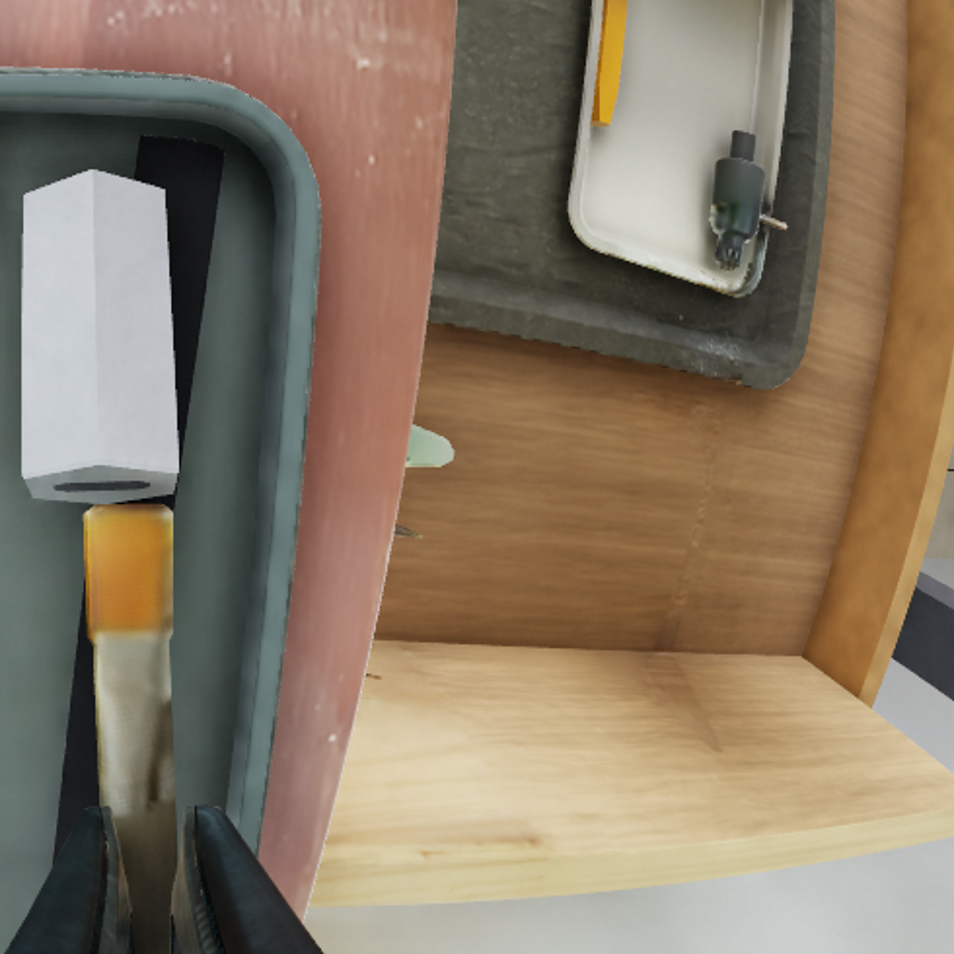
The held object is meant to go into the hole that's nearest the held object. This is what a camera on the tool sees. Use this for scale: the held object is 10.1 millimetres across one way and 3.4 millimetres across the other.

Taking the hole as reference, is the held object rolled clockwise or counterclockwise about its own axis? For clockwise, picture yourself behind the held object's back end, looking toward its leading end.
clockwise

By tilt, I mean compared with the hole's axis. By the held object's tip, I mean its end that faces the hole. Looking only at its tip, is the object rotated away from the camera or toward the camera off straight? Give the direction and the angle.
Toward the camera, 6°

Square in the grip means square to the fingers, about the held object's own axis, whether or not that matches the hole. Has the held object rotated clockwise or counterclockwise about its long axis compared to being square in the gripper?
clockwise

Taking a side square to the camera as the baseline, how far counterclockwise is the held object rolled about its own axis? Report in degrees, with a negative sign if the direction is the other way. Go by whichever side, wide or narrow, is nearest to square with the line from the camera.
-16

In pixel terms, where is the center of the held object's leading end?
(128, 505)

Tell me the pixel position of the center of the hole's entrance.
(101, 486)

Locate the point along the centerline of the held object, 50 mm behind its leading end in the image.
(144, 934)

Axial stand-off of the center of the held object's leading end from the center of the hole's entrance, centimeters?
0.22 cm

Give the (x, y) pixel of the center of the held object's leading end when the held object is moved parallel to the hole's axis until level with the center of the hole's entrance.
(127, 486)
